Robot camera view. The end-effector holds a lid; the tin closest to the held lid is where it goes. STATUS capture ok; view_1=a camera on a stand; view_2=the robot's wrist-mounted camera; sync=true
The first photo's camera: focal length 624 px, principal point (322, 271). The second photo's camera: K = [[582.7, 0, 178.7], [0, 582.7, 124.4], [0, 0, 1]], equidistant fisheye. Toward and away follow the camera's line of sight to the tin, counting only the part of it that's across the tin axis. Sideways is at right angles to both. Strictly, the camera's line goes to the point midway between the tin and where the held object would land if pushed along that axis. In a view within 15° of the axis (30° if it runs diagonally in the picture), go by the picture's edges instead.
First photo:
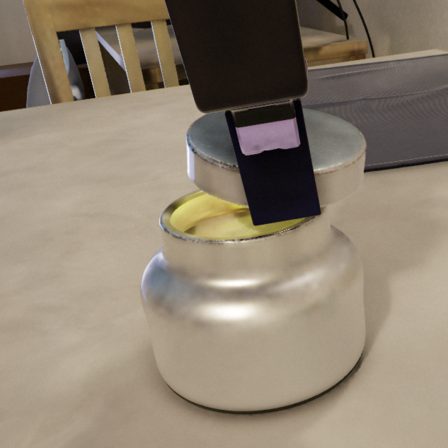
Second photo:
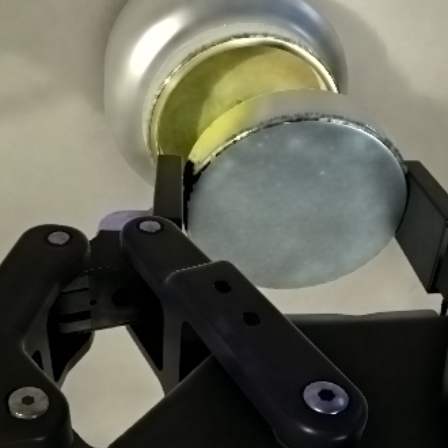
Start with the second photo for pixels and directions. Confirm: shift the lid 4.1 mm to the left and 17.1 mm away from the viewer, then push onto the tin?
Not yet. That move goes the wrong way. Tilt the lid's back end 11° to the right and 3° toward the viewer, pivoting on its leading end. Move the lid 4.1 mm to the left and 17.1 mm toward the viewer. Then push it straight on.

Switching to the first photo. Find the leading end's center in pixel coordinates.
(276, 168)

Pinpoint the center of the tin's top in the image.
(243, 206)

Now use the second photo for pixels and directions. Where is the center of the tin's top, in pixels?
(248, 132)

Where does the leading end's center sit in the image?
(292, 183)

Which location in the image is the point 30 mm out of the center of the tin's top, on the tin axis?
(276, 187)

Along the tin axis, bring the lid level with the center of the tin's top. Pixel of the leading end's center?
(284, 169)

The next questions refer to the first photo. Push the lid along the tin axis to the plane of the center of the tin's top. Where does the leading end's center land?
(278, 191)
